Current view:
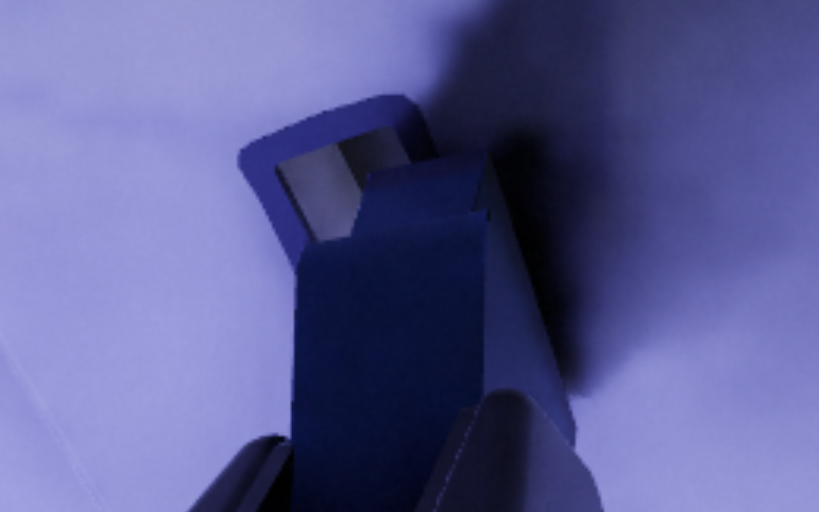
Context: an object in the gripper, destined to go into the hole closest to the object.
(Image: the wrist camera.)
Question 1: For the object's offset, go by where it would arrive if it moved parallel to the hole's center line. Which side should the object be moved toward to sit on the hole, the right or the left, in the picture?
left
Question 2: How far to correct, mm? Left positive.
4.0 mm
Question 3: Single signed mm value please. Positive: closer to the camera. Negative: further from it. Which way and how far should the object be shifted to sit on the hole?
-1.7
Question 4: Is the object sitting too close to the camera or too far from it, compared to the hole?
Too close
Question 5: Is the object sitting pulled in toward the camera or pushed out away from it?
Pulled in toward the camera, 1.7 mm.
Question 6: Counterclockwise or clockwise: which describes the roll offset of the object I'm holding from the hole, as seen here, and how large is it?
Clockwise, 7.9°.
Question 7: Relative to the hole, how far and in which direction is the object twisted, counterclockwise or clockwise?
It's twisted 7.9° clockwise.
